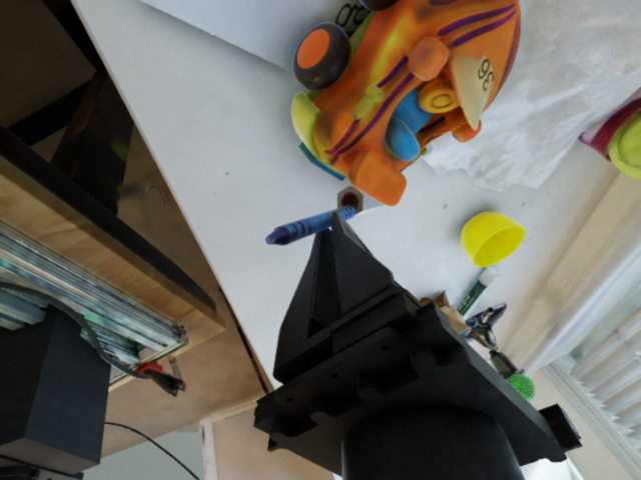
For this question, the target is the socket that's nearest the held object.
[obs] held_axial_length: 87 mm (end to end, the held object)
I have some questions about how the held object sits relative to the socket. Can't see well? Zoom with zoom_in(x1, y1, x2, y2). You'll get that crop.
zoom_in(290, 150, 400, 260)
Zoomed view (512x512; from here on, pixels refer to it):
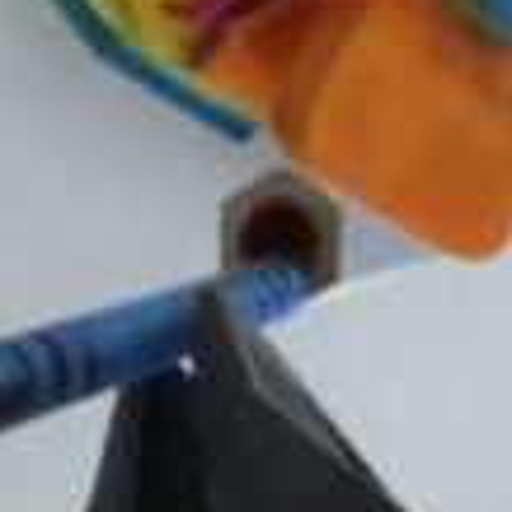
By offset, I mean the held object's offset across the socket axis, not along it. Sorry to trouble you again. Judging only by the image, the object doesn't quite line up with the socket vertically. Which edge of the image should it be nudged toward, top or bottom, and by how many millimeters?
Top, 6.3 mm
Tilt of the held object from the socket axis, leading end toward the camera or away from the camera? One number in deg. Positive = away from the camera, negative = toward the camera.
1
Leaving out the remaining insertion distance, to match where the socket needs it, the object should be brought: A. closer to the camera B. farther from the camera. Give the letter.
A
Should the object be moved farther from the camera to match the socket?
No
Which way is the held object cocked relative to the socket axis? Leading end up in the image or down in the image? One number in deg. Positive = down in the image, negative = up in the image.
-2
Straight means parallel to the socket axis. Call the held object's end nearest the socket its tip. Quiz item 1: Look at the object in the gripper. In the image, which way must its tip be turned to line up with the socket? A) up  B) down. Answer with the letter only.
B
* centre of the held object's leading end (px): (275, 289)
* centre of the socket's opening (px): (278, 241)
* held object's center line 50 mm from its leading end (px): (100, 350)
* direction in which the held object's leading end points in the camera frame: [0.45, -0.20, 0.87]
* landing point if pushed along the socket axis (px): (281, 288)
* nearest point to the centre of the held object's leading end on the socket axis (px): (272, 243)
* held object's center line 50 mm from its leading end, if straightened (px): (89, 339)
